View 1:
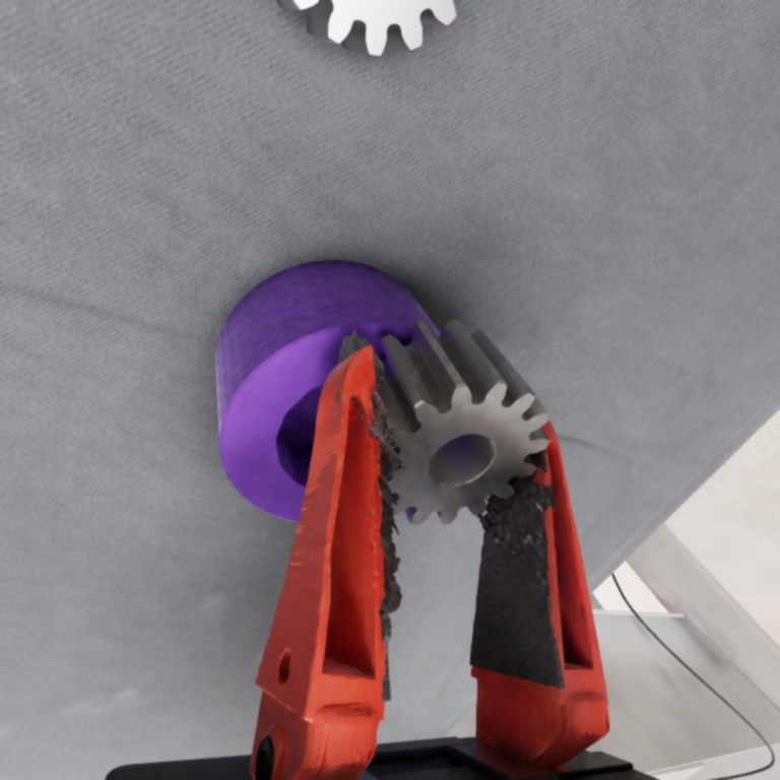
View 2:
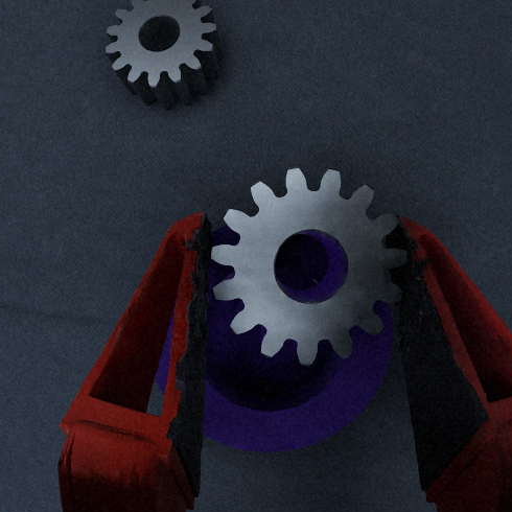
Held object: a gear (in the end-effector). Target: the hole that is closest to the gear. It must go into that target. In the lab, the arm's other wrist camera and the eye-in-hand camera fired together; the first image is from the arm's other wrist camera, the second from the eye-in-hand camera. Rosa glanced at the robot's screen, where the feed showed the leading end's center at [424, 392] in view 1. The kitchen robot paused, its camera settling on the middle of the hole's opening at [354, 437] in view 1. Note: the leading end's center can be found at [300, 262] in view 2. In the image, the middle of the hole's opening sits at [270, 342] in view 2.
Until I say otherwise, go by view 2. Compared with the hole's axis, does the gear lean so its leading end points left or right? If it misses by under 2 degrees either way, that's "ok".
ok
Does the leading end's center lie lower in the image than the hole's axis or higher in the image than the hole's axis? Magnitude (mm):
Higher, 23.0 mm
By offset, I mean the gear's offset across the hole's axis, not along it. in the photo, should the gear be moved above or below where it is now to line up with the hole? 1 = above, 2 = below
2
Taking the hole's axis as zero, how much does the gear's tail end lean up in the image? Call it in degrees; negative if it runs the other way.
-1
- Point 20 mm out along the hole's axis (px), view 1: [373, 490]
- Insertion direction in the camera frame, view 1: [-0.28, -0.58, 0.76]
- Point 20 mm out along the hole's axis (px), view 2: [272, 359]
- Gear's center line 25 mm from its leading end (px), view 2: [310, 266]
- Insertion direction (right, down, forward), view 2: [0.04, 0.21, 0.98]
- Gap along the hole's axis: 6.4 mm
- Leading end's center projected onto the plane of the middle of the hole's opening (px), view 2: [298, 261]
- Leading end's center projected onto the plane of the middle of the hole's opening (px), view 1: [416, 377]
